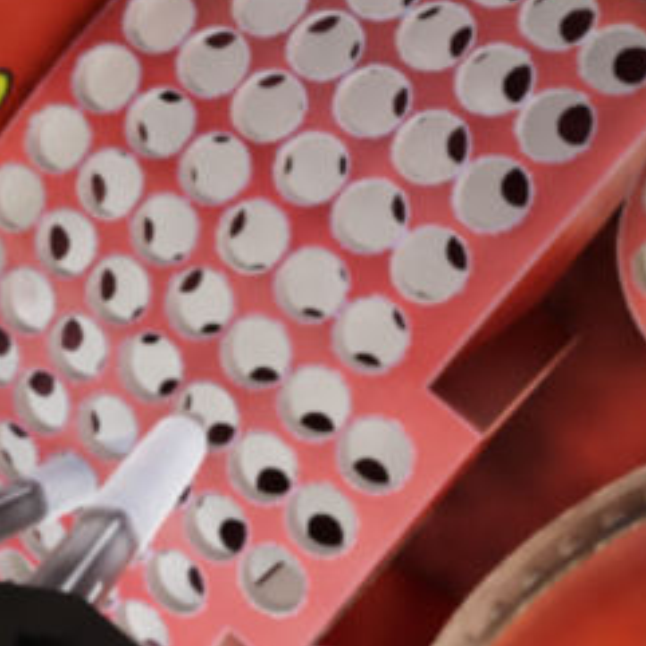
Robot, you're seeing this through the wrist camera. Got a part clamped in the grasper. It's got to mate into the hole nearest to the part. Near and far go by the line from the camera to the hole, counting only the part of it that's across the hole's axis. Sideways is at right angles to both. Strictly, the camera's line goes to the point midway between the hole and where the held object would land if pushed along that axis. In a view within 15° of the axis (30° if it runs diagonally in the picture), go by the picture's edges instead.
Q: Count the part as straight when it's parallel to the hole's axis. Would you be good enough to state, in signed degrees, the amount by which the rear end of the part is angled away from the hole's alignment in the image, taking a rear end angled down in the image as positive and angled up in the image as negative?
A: +8°
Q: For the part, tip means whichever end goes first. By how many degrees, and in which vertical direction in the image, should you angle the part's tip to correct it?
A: 8° down
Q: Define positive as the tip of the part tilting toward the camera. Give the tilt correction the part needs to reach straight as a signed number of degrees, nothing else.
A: 7
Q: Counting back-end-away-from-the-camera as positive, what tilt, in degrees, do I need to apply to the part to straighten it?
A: 7 degrees
